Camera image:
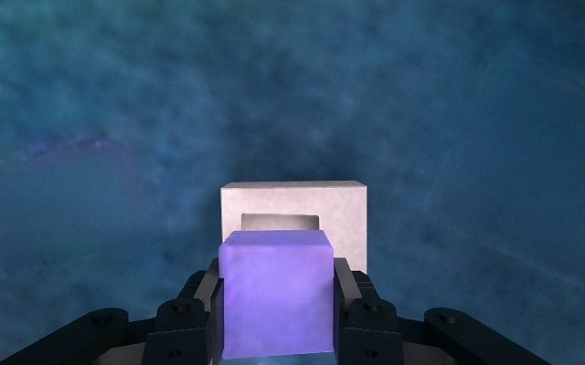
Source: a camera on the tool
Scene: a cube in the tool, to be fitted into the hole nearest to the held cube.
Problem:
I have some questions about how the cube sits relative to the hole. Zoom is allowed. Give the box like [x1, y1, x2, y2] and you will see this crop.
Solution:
[200, 150, 390, 340]
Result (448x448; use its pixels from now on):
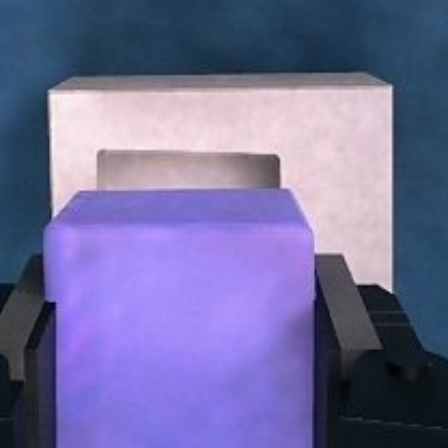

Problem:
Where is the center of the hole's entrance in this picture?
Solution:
(189,237)

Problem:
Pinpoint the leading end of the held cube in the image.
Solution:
(188,288)

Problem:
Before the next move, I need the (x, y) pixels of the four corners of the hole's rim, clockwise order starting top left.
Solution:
(93,150), (282,147), (283,324), (97,327)

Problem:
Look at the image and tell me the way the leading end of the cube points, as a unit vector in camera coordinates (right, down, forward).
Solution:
[-0.01, -0.05, 1.00]

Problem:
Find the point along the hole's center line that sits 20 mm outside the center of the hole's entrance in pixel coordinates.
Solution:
(187,260)

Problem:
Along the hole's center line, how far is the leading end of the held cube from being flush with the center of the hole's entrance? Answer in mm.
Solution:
Hard to tell from nearly end-on: about 40 to 64 mm. A look from the side would settle it.

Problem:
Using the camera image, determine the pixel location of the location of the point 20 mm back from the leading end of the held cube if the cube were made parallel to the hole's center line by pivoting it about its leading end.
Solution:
(185,328)

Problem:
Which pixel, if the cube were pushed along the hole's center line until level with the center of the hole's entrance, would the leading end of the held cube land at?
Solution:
(193,214)

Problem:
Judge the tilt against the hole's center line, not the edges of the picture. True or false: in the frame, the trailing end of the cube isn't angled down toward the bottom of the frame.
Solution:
True

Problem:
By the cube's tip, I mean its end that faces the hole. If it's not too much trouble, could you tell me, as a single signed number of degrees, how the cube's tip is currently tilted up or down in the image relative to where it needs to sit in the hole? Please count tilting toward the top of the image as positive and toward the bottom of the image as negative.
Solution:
-2°

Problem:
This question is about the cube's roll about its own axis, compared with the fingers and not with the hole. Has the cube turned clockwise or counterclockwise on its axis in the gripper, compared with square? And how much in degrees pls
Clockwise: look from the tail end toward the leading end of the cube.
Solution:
3° counterclockwise

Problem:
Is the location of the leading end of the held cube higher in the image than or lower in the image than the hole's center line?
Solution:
higher

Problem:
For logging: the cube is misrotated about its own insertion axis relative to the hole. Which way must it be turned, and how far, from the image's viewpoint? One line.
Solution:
clockwise 2 degrees

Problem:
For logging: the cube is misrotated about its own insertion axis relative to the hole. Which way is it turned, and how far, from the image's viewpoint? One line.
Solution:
counterclockwise 2 degrees

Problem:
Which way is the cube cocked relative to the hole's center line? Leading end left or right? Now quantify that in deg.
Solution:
0°
